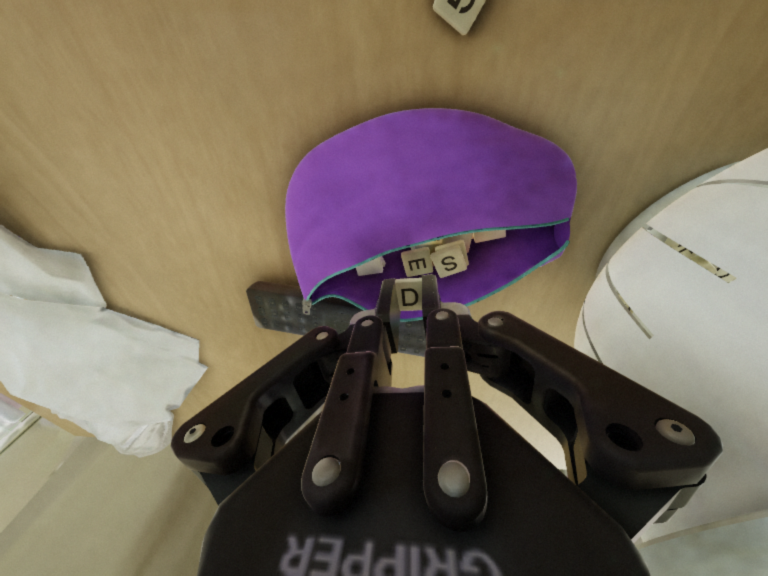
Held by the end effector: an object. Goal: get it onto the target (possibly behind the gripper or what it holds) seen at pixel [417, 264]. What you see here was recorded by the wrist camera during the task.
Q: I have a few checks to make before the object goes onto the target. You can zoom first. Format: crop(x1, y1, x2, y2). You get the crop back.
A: crop(350, 190, 470, 310)
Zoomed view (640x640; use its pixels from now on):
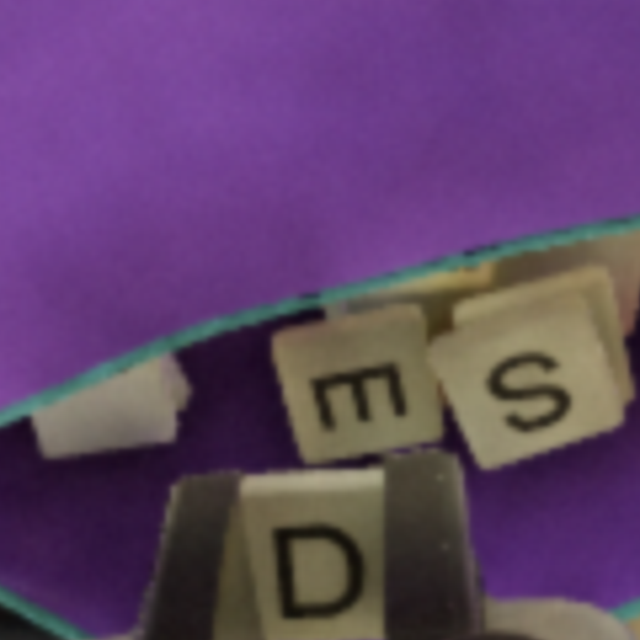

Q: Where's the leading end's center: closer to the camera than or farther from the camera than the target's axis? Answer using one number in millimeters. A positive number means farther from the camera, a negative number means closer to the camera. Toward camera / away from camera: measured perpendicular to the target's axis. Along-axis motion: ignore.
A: -2.9

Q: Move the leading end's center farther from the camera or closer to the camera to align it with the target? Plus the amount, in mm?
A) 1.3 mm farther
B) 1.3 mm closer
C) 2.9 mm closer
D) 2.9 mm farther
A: D

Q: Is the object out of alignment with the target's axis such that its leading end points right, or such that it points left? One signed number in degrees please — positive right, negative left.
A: +1

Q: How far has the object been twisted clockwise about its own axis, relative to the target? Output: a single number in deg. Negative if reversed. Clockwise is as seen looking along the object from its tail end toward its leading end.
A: +9

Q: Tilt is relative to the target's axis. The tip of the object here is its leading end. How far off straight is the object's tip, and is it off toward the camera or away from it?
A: 10°, away from the camera

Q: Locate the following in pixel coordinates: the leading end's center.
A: (323, 548)

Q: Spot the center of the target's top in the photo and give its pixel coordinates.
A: (359, 396)

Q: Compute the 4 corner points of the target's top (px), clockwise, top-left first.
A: (269, 348), (421, 317), (447, 442), (303, 469)

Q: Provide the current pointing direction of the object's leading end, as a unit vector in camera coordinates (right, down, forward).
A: [0.11, -0.46, 0.88]

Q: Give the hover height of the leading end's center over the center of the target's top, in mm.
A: 34.0

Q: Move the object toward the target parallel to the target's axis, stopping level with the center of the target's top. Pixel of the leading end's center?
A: (321, 378)
